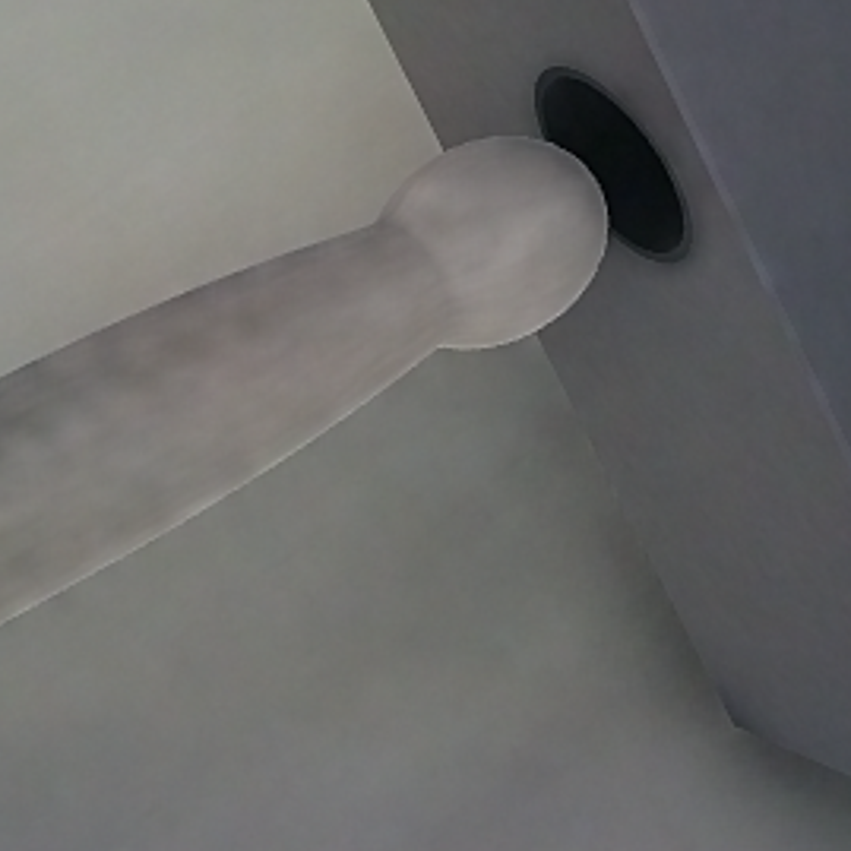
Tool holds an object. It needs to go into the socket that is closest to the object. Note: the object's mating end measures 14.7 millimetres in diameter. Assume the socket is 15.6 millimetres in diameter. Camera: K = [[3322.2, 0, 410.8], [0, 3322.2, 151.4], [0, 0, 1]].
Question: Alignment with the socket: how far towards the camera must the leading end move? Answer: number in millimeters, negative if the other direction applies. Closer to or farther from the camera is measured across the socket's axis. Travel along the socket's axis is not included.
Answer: 0

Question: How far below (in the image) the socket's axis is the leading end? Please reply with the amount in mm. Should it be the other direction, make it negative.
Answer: 0

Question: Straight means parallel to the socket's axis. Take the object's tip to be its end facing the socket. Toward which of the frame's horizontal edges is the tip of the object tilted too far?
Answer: Toward the bottom edge

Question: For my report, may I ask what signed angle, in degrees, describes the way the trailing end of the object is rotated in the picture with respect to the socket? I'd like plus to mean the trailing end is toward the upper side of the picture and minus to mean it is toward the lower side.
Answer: +7°

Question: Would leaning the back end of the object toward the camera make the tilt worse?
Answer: Yes

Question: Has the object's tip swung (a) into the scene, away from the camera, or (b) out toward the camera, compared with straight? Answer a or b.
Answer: a
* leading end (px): (587, 189)
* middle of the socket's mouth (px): (612, 165)
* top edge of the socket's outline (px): (550, 81)
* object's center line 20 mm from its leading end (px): (380, 299)
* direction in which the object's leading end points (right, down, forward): [0.76, -0.38, 0.52]
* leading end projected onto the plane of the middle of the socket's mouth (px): (613, 170)
